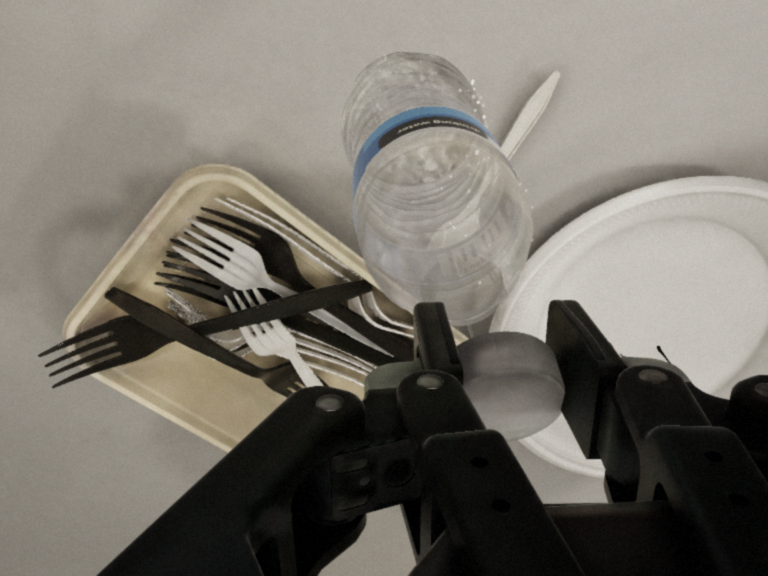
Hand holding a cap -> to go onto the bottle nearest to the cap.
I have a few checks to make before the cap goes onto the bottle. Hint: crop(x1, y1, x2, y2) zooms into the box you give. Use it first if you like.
crop(350, 220, 600, 470)
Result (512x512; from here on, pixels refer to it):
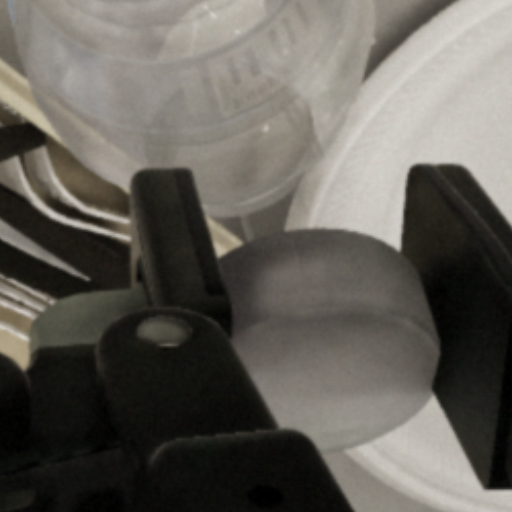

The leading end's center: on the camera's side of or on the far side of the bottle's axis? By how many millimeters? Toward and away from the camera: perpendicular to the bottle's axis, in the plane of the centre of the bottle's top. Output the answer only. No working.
camera's side, 2 mm

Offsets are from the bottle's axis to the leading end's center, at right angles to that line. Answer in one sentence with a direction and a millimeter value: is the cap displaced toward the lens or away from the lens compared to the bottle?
It is displaced 2 mm toward the lens.

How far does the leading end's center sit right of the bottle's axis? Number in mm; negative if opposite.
+2

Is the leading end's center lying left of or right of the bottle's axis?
right

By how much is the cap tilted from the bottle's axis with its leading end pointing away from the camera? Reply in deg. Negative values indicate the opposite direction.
-13.3

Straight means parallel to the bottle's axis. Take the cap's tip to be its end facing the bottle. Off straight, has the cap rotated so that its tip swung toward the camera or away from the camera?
Toward the camera
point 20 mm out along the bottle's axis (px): (265, 260)

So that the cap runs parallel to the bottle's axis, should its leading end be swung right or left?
left

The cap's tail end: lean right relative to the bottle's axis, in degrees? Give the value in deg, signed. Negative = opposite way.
-4.3
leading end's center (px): (297, 306)
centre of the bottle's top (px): (239, 177)
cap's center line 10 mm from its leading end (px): (312, 374)
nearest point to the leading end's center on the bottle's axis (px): (284, 321)
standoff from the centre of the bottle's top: 33 mm
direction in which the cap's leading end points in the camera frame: [-0.06, -0.70, 0.71]
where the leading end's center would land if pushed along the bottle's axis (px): (250, 164)
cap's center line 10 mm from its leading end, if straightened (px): (314, 360)
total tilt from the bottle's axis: 13.9°
